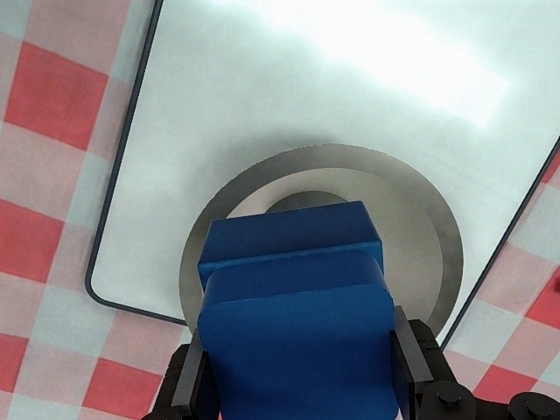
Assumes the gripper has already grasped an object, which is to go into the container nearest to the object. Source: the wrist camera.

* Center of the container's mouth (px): (324, 286)
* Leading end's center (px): (295, 274)
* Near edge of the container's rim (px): (290, 174)
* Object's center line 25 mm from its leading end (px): (298, 308)
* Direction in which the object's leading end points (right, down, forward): [-0.01, -0.40, 0.92]
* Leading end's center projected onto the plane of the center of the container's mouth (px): (293, 264)
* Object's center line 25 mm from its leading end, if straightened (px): (303, 305)
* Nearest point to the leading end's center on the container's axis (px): (328, 296)
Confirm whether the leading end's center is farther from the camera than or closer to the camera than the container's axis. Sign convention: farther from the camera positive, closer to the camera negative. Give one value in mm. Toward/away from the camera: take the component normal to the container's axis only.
-16
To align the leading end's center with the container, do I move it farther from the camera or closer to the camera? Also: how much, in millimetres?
16 mm farther
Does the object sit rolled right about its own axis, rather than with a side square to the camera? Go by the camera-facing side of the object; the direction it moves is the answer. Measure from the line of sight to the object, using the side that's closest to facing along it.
No
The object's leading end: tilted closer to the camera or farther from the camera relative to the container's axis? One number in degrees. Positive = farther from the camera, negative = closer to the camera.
-2
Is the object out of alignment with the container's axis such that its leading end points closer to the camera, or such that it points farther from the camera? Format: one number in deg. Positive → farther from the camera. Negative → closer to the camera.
-2
